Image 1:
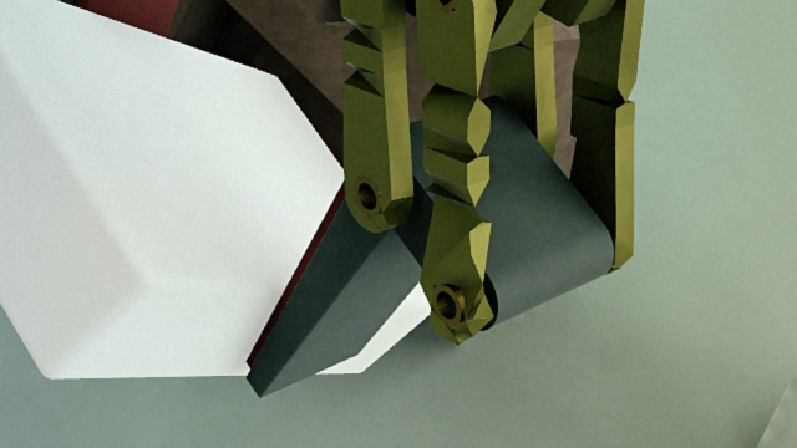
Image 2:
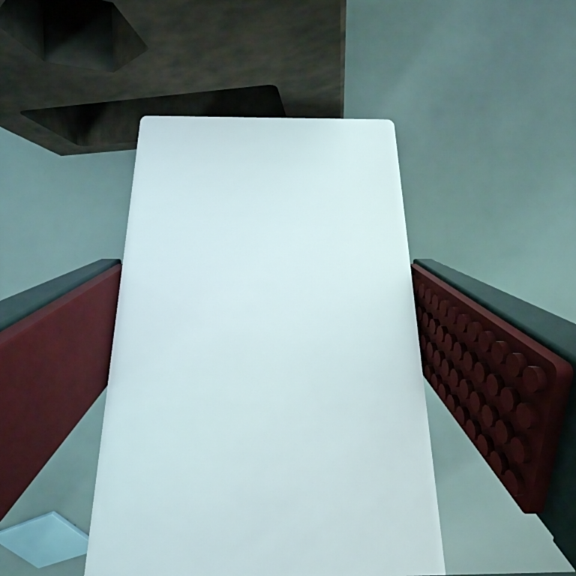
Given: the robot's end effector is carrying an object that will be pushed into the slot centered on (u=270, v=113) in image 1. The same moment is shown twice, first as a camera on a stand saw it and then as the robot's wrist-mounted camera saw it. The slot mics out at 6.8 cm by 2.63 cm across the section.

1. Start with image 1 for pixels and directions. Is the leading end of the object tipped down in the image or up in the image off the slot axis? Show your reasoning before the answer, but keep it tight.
Leading end at (317, 221)
50 mm back along its center line: (191, 198)
If it were straight, that would be at (149, 258)
The difference has a component of 52.6 px up in the image
At about 5.27 px/mm, that's 52.6 / 5.27 = 10.0 mm
Its tail end leans asin(10.0 / 50) = 12° that way, so its leading end points down in the image
Answer: down

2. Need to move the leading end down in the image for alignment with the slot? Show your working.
Leading end at (317, 221), slot at (270, 113)
Gap along the axis ≈ 7.0 mm
Pushed straight in, it lands at (337, 216)
Its miss has a component of 113.8 px down in the image
Scale that way ≈ 4.46 px/mm
Offset = 113.8 / 4.46 = 25.5 mm
Answer: no

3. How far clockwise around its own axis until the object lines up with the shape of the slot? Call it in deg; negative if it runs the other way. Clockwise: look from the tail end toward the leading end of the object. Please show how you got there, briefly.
Across its leading end, its midline runs from (278, 256) to (357, 185)
Matched to the slot, that would run from (284, 263) to (351, 178)
So it's rolled about 10° clockwise
Answer: -10

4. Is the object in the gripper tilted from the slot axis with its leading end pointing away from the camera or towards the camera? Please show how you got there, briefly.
Leading end at (317, 221)
50 mm back along its center line: (191, 198)
If it were straight, that would be at (149, 258)
The difference has a component of 42.5 px towards the camera
At about 3.65 px/mm, that's 42.5 / 3.65 = 11.6 mm
Its tail end leans asin(11.6 / 50) = 13° that way, so its leading end points away from the camera
Answer: away

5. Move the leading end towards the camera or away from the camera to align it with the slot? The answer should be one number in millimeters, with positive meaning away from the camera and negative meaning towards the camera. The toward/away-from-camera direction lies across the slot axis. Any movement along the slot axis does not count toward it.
14.4

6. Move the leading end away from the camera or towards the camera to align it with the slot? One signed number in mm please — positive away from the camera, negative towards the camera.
14.4

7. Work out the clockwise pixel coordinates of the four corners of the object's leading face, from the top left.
(202, 144), (277, 73), (443, 305), (360, 376)

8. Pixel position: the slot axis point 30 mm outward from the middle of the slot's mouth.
(175, 125)

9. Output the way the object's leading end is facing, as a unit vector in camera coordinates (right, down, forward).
[0.43, 0.08, 0.90]

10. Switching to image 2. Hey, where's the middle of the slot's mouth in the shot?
(163, 120)

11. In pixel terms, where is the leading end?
(269, 145)

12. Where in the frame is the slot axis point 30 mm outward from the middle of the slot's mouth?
(167, 227)

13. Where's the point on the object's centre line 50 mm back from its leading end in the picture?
(268, 313)

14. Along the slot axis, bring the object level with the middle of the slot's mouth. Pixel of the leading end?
(268, 120)

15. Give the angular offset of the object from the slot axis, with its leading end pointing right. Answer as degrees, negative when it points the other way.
4

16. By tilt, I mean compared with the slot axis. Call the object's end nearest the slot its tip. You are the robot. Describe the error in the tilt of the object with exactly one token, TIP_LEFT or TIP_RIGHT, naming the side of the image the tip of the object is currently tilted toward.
TIP_RIGHT
